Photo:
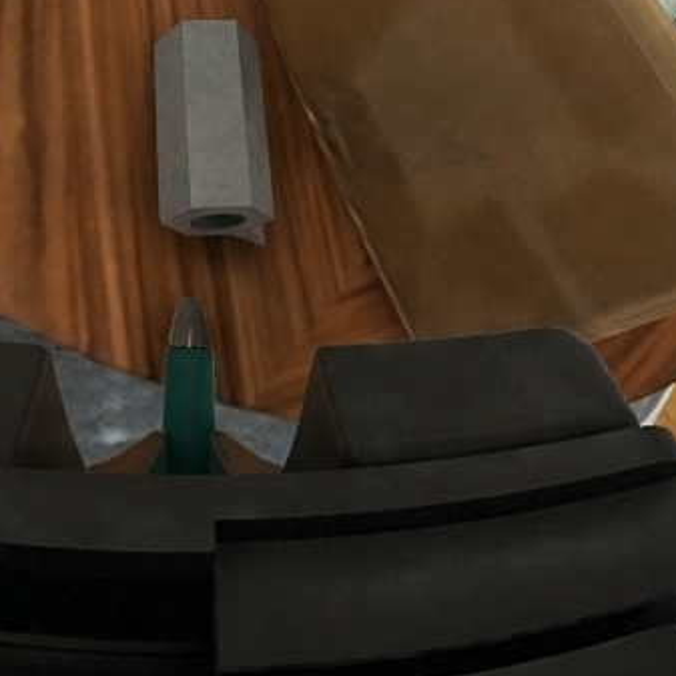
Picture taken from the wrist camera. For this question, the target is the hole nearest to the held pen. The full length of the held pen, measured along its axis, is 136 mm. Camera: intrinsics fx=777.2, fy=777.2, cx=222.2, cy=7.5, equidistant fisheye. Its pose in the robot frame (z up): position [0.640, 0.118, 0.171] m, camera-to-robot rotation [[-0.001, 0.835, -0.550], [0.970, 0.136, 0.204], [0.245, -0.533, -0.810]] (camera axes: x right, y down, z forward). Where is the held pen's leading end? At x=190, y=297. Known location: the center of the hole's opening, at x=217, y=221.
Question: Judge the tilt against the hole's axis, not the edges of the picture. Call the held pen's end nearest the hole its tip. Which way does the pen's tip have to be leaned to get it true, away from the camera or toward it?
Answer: Away
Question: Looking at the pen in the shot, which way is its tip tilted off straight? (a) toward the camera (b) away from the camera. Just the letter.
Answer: a
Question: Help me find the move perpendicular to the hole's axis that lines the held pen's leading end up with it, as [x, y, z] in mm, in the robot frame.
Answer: [-0.4, 5.7, 4.1]
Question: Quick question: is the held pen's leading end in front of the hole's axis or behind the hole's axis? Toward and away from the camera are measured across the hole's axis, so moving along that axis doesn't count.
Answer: behind
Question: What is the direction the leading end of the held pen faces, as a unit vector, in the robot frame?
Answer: [-0.99, -0.04, 0.16]
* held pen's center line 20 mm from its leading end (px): x=189, y=393
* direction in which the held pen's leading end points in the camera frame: [0.00, -0.91, 0.41]
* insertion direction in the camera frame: [-0.07, -0.84, 0.53]
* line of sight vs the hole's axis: 73.4°
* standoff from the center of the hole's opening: 15.4 mm
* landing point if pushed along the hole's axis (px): x=186, y=226
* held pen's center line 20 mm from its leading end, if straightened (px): x=195, y=393
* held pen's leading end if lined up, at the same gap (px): x=222, y=293
